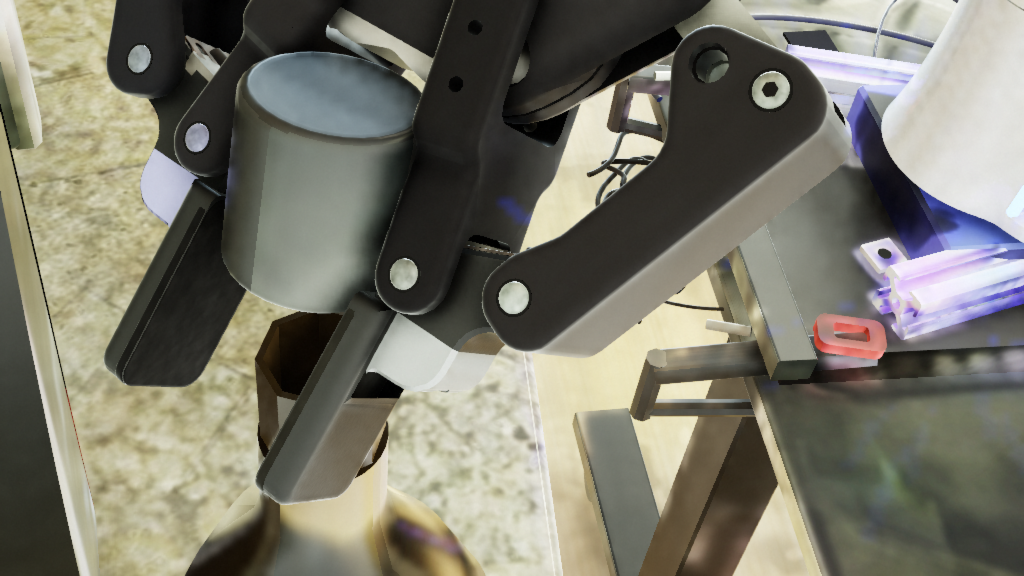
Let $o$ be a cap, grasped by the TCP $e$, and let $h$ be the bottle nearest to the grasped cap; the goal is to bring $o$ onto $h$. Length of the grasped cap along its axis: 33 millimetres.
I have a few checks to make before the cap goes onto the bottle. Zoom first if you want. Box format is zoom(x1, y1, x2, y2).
zoom(100, 0, 630, 530)
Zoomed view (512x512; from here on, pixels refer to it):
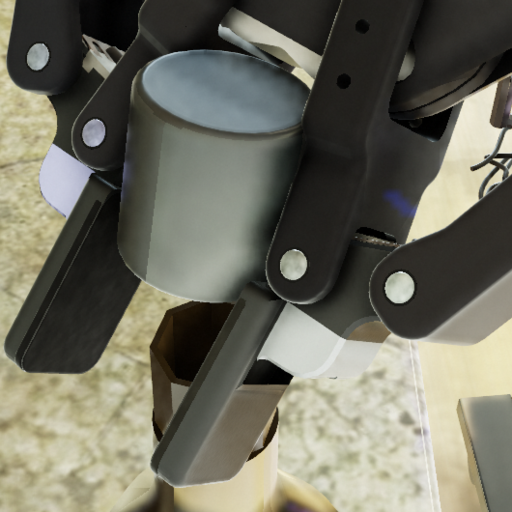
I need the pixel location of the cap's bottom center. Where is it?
(204, 253)
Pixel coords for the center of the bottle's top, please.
(215, 342)
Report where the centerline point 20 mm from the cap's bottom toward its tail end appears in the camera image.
(219, 157)
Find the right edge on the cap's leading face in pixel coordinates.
(290, 261)
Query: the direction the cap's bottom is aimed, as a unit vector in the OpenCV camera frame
[-0.21, 0.79, 0.57]
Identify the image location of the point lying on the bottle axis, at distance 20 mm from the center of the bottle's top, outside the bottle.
(214, 276)
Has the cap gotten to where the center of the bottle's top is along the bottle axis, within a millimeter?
No
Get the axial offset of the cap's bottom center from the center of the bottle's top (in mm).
29.9
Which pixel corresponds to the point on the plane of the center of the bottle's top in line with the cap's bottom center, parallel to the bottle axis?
(206, 355)
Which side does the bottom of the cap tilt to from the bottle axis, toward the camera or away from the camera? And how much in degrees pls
12 deg toward
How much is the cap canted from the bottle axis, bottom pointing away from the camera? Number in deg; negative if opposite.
-12
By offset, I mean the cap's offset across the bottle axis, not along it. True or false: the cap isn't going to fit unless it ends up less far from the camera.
False
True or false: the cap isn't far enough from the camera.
True
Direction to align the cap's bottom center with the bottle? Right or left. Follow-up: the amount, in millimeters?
1.8 mm right
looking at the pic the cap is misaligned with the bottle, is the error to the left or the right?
to the left
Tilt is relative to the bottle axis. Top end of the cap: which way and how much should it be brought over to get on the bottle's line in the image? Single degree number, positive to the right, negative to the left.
-8°
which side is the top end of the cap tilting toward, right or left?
right
